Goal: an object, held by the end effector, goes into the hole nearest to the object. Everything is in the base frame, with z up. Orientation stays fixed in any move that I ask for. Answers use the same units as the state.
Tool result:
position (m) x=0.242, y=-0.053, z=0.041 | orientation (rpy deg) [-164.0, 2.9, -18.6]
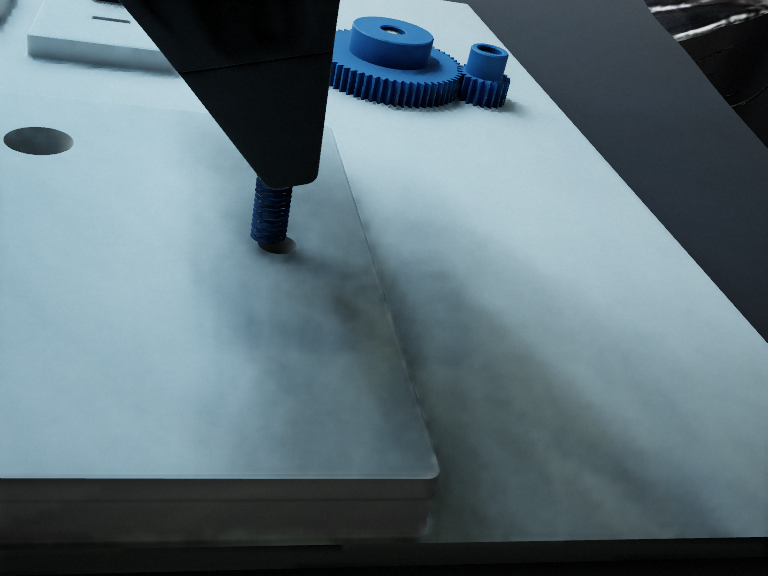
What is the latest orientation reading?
[-164.0, 2.9, -18.6]
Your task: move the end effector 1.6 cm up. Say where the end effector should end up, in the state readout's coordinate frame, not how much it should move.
x=0.242, y=-0.053, z=0.057
